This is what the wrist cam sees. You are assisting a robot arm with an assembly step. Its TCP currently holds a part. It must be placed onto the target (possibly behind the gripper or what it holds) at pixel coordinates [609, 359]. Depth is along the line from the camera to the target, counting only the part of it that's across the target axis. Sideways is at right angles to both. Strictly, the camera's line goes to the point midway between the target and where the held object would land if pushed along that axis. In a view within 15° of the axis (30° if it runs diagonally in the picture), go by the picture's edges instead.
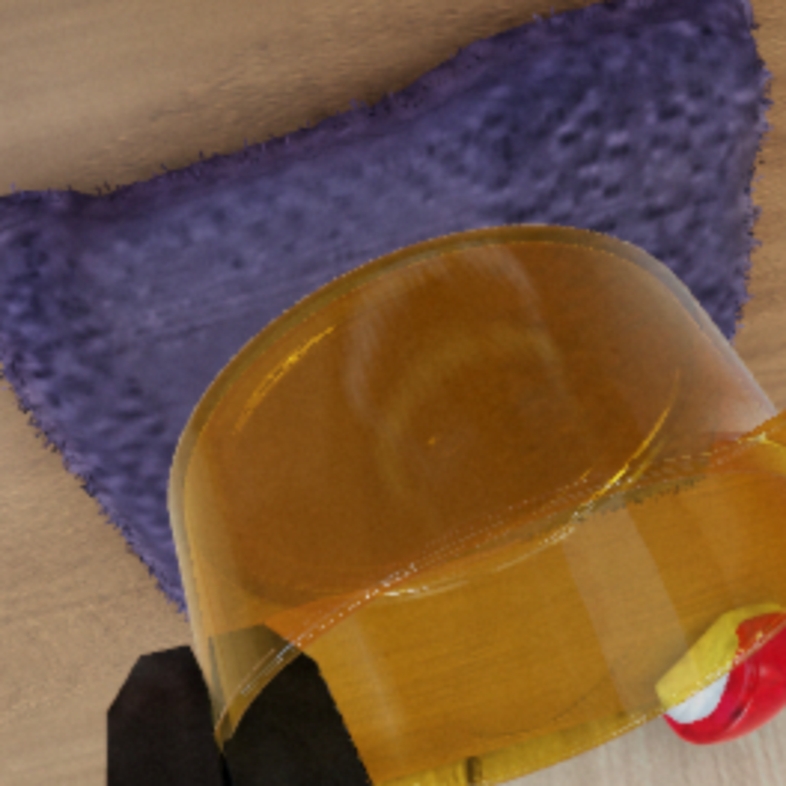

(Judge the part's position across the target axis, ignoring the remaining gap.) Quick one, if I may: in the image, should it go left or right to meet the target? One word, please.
right
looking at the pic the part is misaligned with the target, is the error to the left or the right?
to the left
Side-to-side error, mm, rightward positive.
-27.0 mm
